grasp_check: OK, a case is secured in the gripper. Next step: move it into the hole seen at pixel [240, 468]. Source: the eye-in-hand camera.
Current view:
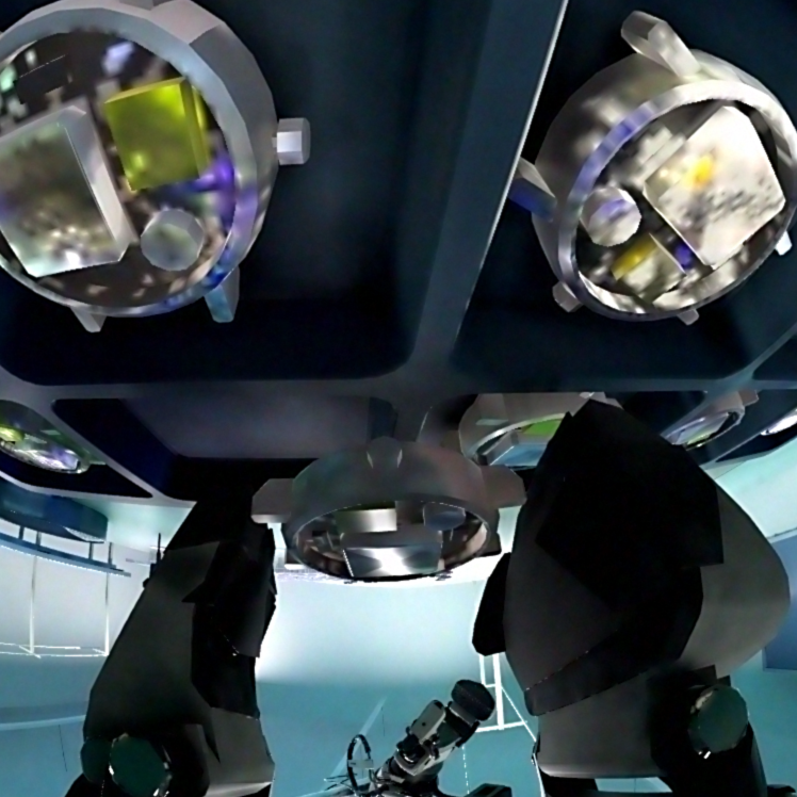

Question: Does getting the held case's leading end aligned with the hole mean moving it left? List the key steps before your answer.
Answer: Leading end at x=388, y=499, hole at x=240, y=468
Gap along the axis ≈ 9.4 mm
Pushed straight in, it lands at x=385, y=451
Its miss has a component of 145.3 px right
Scale that way ≈ 4.98 px/mm
Offset = 145.3 / 4.98 = 29.2 mm
Final answer: yes
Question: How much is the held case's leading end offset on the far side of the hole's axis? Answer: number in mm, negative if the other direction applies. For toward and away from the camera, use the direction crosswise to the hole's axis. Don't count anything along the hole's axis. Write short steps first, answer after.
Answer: Leading end at x=388, y=499, hole at x=240, y=468
Gap along the axis ≈ 9.4 mm
Pushed straight in, it lands at x=385, y=451
Its miss has a component of 21.9 px towards the camera
Scale that way ≈ 1.65 px/mm
Offset = 21.9 / 1.65 = 13.3 mm
Final answer: -13.3
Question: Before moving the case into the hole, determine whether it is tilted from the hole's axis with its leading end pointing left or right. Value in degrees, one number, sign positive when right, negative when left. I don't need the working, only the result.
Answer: +4
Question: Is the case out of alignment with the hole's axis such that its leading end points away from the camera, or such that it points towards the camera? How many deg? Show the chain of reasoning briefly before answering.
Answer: If it were straight, the case would be seen about 76° from end-on
It's seen about 59° from end-on
Its rear end leans 76 - 59 = 17° towards the camera, so its leading end points away from the camera
Final answer: away, 17°
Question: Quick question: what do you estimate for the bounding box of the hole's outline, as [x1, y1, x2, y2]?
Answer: [39, 396, 400, 502]
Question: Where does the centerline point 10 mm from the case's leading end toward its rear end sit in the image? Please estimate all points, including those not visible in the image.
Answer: x=392, y=549
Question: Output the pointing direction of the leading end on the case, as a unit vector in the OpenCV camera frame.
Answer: [-0.06, -0.69, 0.72]
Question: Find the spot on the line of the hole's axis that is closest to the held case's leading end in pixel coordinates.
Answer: x=238, y=511
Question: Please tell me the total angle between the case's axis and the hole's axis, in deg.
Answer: 17°
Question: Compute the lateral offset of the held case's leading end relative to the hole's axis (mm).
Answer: 32.0 mm
